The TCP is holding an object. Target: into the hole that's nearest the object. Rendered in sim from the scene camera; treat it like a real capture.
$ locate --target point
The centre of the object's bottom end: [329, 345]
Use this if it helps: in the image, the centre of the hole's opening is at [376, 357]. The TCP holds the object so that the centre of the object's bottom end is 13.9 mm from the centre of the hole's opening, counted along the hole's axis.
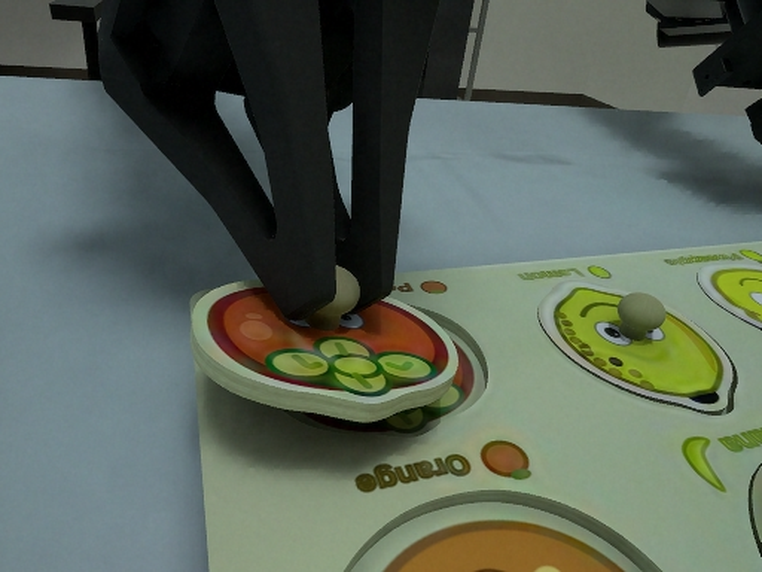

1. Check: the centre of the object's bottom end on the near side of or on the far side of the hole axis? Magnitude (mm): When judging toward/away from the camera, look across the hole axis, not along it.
14 mm to the near side
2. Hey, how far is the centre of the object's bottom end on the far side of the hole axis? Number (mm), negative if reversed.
-14
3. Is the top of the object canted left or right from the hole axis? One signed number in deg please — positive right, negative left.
8
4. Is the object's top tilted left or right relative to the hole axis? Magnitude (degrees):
8° right
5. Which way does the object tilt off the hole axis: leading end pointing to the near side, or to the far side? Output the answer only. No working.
Near side
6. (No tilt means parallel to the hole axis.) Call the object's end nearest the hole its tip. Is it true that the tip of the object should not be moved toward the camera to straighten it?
Yes
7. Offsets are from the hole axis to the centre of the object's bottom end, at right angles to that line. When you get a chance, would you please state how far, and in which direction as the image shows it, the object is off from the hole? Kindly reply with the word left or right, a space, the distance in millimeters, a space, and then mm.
left 10 mm
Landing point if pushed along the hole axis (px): [326, 395]
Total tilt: 13°
